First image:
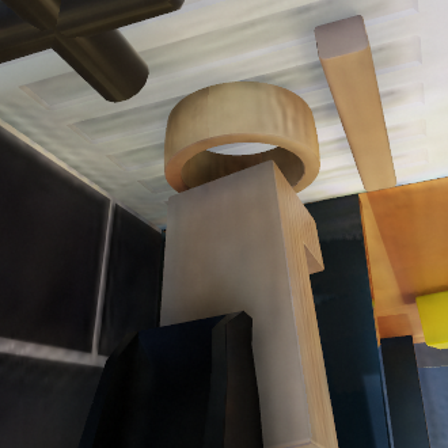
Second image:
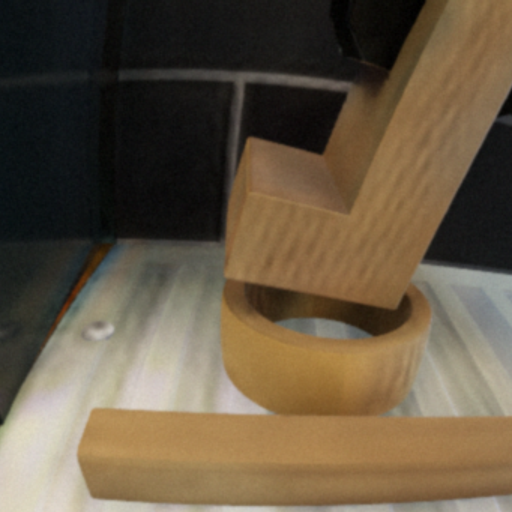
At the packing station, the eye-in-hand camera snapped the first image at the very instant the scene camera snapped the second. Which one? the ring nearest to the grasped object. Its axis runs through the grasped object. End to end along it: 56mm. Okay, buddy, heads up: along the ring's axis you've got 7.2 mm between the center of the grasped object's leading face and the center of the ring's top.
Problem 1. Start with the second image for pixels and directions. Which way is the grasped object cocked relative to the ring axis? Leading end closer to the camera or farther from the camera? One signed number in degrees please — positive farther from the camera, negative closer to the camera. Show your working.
If it were straight, the grasped object would be seen about 67° from end-on
It's seen about 64° from end-on
Its rear end leans 67 - 64 = 3° closer to the camera, so its leading end points farther from the camera
Answer: 3
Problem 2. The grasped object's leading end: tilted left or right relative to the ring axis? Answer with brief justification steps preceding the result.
Leading end at (304, 252)
30 mm back along its center line: (366, 98)
If it were straight, that would be at (329, 87)
The difference has a component of 37.8 px right
At about 6.23 px/mm, that's 37.8 / 6.23 = 6.1 mm
Its rear end leans asin(6.1 / 30) = 12° that way, so its leading end points left
Answer: left
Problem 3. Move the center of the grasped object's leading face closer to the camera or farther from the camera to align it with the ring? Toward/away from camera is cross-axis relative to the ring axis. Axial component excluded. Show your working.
The second image: leading end at (304, 252), ring at (329, 293)
The first image: leading end at (245, 209), ring at (243, 173)
Let g be the gap along the axis, d the offset away from the second image's camera, and s the offset to the right in the second image
s ≈ -5.6 mm
In the second image it looks 6.8 mm out along the axis: 0.89 g + 0.46 d + 0.02 s = 6.8
In the first image it looks 0.1 mm across the axis (right is positive): -0.98 d - 0.2 s = 0.1
Solving: g = 7.2 mm, d = 1.0 mm
Answer: closer
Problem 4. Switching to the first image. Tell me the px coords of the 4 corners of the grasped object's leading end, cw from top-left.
(167, 195), (272, 157), (315, 220), (223, 250)
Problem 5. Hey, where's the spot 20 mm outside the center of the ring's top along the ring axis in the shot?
(246, 250)
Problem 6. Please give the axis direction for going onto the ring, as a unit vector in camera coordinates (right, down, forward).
[-0.06, -0.83, 0.55]
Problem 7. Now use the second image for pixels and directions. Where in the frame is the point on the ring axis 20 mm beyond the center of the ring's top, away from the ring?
(345, 191)
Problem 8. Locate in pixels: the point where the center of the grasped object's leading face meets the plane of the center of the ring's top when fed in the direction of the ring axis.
(300, 287)
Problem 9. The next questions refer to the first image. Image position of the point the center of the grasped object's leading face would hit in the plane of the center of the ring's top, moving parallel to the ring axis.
(244, 183)
